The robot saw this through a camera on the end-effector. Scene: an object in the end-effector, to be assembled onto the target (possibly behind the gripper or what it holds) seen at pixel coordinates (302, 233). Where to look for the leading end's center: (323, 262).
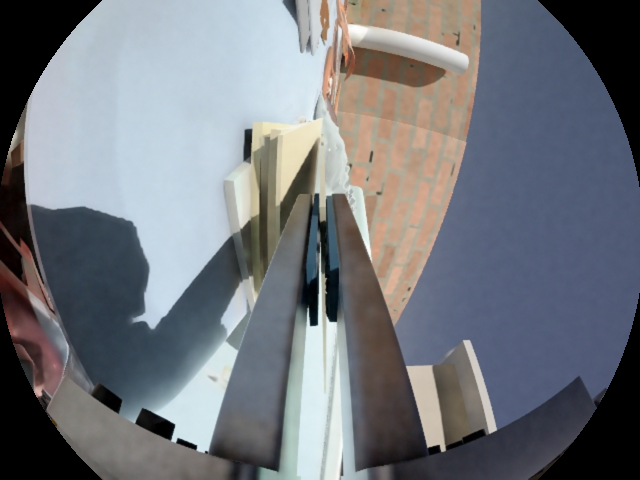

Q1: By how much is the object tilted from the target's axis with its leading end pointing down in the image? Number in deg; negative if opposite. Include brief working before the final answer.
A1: Leading end at (323, 262)
10 mm back along its center line: (334, 262)
If it were straight, that would be at (334, 264)
The difference has a component of 1.8 px up in the image
At about 1.15 px/mm, that's 1.8 / 1.15 = 1.6 mm
Its tail end leans asin(1.6 / 10) = 9° that way, so its leading end points down in the image
Answer: 9
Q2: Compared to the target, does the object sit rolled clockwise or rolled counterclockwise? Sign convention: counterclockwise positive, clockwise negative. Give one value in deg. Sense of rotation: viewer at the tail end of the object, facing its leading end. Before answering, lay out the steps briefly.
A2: Across its leading end, its midline runs from (320, 149) to (324, 324)
Matched to the target, that would run from (320, 148) to (324, 326)
So it's rolled about 1° counterclockwise
Answer: 1
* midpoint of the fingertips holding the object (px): (322, 215)
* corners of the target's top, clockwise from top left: (282, 134), (322, 117), (308, 259), (283, 367)
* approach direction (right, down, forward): [-0.99, -0.14, 0.03]
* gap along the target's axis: 21.7 mm
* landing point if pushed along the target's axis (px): (298, 259)
